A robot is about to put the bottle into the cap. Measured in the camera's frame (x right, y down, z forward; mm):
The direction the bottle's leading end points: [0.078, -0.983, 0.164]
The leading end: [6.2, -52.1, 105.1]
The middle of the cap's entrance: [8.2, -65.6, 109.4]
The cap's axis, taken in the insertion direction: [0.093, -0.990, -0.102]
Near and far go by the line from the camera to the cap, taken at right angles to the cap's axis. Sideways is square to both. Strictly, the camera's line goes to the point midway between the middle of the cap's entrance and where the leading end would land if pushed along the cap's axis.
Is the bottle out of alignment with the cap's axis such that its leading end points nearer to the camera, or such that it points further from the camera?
further
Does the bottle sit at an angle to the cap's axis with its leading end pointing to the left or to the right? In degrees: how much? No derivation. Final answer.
left, 1 degree
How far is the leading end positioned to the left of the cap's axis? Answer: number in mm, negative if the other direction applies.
0.7
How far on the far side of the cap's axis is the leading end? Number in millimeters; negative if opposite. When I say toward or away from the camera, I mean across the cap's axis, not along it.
-5.7
